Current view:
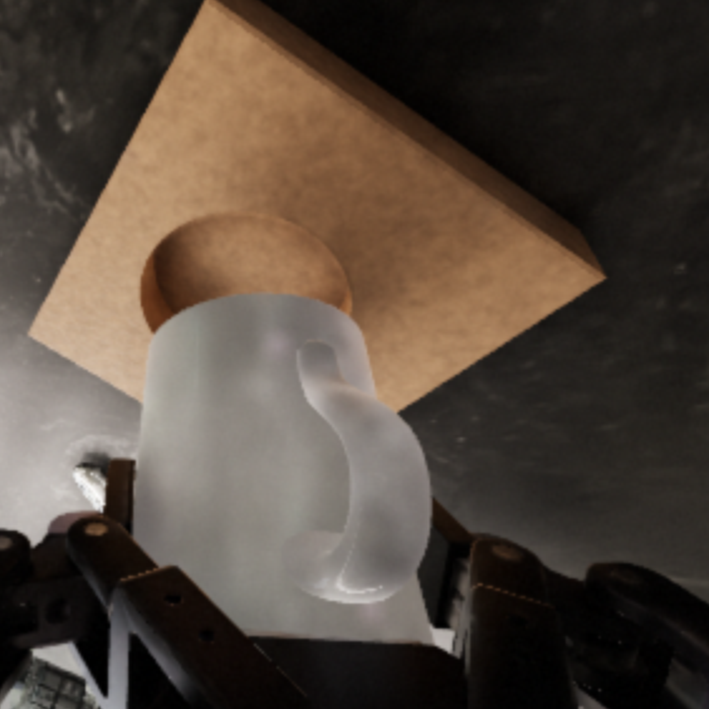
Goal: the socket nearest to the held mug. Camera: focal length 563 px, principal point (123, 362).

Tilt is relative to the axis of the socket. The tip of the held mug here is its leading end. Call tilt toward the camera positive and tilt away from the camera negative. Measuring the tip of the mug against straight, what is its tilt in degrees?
+18.6°
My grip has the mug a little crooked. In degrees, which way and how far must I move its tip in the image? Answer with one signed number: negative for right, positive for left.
-13.0°
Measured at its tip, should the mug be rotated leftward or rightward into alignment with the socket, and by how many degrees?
Rightward, 13.0°
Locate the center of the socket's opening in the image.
(239, 307)
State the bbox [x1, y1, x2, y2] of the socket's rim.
[139, 211, 351, 383]
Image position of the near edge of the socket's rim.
(259, 212)
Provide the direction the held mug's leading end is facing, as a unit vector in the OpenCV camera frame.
[0.06, -0.87, 0.48]
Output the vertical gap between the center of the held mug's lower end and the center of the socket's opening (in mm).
22.1
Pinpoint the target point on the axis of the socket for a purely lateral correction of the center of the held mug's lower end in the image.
(229, 347)
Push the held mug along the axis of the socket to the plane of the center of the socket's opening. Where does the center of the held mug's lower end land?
(260, 308)
